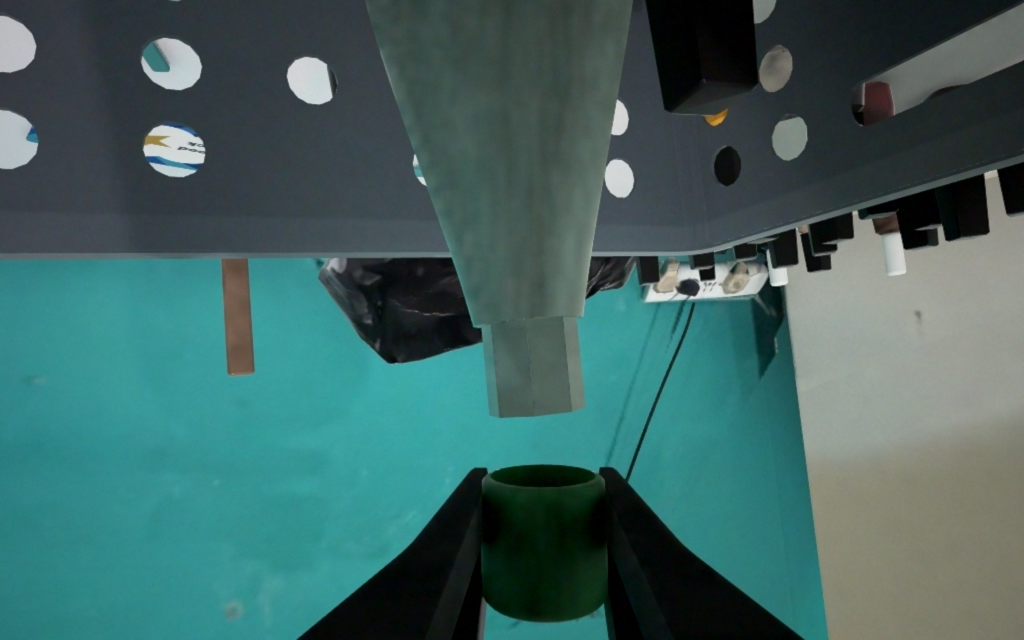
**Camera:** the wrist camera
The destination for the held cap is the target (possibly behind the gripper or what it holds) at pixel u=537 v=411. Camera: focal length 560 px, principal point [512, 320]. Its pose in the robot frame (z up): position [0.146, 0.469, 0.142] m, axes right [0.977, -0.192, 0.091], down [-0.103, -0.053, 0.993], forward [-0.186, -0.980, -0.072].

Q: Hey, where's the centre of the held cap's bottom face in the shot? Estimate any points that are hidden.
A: [542, 474]

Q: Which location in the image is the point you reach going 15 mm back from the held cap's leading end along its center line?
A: [544, 557]

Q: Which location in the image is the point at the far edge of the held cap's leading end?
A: [541, 462]

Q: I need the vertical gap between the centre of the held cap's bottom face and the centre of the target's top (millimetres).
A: 11.5

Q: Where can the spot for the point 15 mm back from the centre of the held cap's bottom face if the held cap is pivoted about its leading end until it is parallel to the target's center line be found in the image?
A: [550, 557]

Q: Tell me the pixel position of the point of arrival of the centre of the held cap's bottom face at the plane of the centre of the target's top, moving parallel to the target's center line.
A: [536, 411]

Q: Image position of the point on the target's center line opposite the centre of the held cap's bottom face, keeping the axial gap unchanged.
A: [543, 473]

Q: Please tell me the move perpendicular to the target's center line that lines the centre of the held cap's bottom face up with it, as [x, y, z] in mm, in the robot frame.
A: [0.0, -0.6, 0.0]

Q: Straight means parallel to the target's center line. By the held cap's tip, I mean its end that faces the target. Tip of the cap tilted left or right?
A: Right

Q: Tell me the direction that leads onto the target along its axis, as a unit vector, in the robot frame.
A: [0.00, 0.00, -1.00]

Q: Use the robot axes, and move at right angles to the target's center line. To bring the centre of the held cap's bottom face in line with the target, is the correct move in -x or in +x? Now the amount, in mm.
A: 0.0 mm
